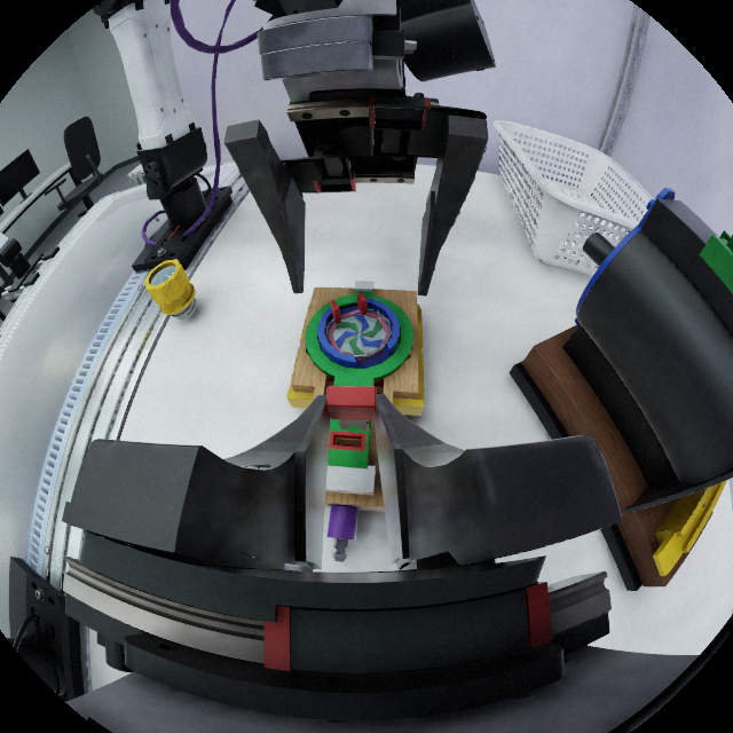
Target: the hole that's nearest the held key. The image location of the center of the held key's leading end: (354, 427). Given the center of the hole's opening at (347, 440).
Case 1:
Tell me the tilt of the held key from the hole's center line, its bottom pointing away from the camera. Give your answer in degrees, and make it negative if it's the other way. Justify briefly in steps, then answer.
If it were straight, the held key would be seen about 20° from end-on
It's seen about 16° from end-on
Its top leans 20 - 16 = 4° toward the camera, so its bottom points away from the camera
=> 4
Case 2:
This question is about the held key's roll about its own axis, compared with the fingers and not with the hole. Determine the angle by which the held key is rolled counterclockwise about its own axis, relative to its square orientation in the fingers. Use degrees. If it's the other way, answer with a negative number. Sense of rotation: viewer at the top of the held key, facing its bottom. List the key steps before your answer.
Across its bottom, its midline runs from (342, 427) to (366, 428)
Square in the fingers, that would run from (342, 428) to (366, 427)
So it's rolled about 2° clockwise
=> -2
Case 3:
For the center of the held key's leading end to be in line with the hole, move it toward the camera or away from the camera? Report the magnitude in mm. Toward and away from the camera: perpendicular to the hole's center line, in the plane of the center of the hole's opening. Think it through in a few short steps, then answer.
Bottom at (354, 427), hole at (347, 440)
Gap along the axis ≈ 16.3 mm
Pushed straight in, it lands at (356, 436)
Its miss has a component of 2.6 px away from the camera
Scale that way ≈ 1.48 px/mm
Offset = 2.6 / 1.48 = 1.8 mm
=> 1.8 mm toward
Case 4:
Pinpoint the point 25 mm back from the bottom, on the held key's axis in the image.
(353, 414)
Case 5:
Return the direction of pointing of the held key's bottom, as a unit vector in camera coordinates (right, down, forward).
[0.00, 0.45, 0.89]
